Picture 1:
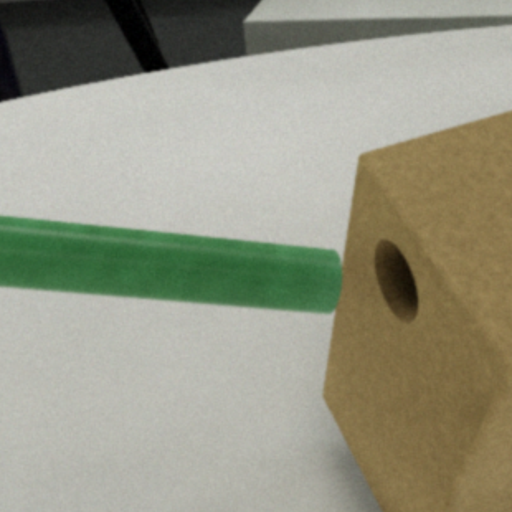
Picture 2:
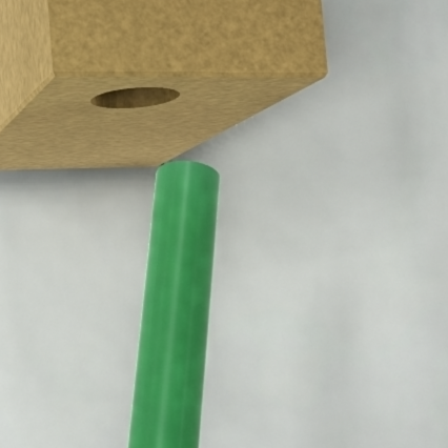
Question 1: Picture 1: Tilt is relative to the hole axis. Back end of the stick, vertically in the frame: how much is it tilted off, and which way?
21°, up
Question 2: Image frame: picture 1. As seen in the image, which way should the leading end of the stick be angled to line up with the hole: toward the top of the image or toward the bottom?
top
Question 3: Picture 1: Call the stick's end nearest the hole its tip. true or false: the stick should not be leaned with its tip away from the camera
true
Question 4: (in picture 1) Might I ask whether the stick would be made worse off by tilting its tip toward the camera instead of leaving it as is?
No
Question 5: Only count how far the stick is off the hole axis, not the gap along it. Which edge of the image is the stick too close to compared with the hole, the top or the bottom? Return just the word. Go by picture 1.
top
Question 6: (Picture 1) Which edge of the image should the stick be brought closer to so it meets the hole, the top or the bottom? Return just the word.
bottom
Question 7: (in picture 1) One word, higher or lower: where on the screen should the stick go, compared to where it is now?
lower
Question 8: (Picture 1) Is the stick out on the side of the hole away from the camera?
No
